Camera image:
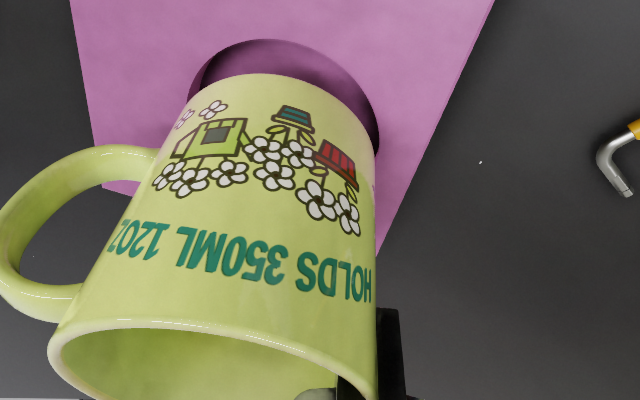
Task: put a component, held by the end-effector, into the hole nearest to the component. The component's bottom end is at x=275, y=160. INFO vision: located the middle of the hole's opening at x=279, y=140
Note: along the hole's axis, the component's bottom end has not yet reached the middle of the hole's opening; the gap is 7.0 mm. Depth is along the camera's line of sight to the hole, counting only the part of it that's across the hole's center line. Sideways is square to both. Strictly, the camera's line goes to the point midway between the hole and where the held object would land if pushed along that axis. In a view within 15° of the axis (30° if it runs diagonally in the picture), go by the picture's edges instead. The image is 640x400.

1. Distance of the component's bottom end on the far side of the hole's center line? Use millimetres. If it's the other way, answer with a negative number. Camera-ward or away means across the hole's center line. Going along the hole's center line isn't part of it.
5.3
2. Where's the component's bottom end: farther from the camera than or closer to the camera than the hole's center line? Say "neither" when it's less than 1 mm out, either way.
Farther
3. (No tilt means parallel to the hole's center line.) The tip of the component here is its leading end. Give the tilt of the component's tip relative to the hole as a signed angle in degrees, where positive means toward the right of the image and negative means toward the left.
-9°
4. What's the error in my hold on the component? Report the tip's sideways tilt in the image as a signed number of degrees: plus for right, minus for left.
-9°
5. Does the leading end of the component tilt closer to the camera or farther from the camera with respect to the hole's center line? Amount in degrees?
5° closer
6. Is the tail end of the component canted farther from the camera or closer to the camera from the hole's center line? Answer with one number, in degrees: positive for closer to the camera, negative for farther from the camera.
-5
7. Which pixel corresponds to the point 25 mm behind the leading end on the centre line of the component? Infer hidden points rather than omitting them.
x=264, y=203
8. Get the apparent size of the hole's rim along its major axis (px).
202
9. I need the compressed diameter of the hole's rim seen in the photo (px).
167
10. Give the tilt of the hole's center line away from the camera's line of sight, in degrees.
34
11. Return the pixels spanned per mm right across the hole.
2.3
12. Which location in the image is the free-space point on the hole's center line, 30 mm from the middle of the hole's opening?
x=258, y=180
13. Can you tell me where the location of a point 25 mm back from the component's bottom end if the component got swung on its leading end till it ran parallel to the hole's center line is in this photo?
x=257, y=195
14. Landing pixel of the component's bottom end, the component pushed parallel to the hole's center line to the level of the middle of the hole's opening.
x=280, y=151
